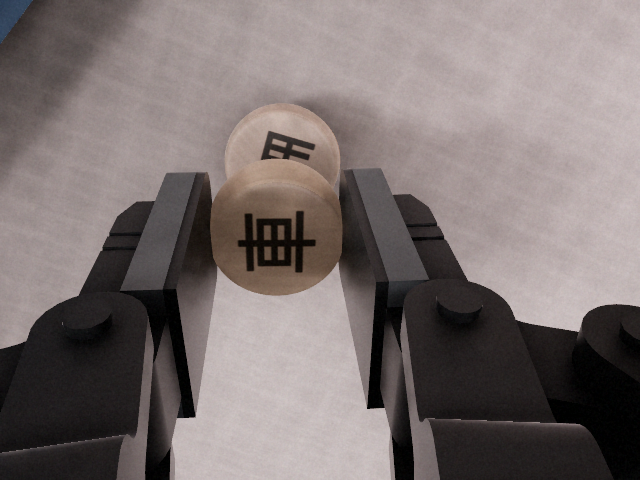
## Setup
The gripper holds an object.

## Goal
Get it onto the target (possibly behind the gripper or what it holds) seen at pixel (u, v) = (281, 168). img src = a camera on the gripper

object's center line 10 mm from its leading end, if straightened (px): [273, 233]
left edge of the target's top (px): [224, 155]
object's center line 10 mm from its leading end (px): [277, 241]

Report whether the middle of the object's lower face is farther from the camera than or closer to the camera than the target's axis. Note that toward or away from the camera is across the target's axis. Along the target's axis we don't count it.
farther

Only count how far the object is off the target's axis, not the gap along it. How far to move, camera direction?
5.5 mm toward the camera.
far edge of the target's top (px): [270, 220]
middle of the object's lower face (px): [276, 215]
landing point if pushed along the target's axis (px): [281, 193]

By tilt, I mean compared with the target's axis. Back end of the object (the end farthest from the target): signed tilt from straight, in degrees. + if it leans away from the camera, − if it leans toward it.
8°

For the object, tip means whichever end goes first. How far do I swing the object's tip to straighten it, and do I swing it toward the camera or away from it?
8°, away from the camera

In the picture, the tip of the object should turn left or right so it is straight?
right

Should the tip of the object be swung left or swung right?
It should be swung right.
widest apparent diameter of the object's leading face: 126 px
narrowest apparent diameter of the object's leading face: 111 px
